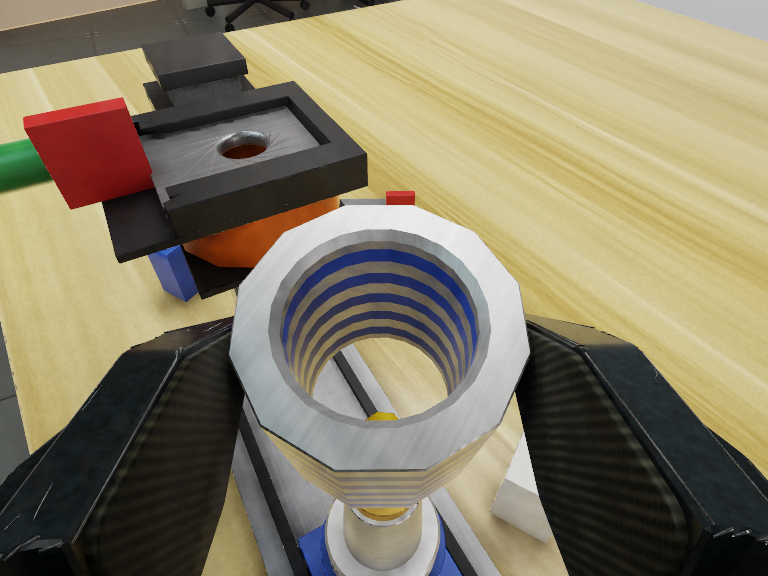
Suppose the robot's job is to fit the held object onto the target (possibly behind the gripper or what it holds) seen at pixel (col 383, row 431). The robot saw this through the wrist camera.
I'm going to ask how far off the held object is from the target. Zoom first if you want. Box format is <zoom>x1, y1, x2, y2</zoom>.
<zoom>130, 176, 530, 576</zoom>
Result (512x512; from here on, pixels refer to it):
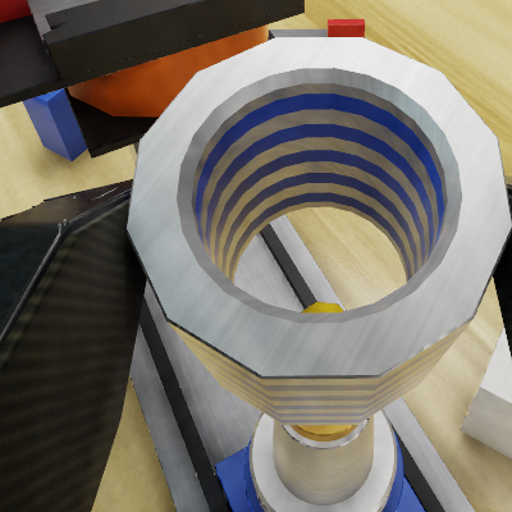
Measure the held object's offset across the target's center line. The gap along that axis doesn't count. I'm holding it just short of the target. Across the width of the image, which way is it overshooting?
To the left.
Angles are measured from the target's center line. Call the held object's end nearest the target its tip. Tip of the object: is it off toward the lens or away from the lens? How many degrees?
Away from the lens, 13.3°
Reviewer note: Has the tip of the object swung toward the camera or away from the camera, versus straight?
The tip has swung 13.3° away from the camera.
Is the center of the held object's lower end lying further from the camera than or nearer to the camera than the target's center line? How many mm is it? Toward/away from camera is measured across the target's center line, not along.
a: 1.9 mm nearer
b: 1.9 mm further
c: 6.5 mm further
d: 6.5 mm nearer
a
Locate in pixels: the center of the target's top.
(324, 326)
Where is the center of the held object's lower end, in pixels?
(320, 288)
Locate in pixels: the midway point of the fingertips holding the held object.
(318, 190)
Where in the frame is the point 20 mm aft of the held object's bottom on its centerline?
(320, 250)
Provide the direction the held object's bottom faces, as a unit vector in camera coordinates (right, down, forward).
[-0.01, 0.51, 0.86]
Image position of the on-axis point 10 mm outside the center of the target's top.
(324, 302)
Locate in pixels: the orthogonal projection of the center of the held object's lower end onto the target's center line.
(324, 280)
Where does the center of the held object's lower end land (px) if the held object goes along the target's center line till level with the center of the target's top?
(320, 335)
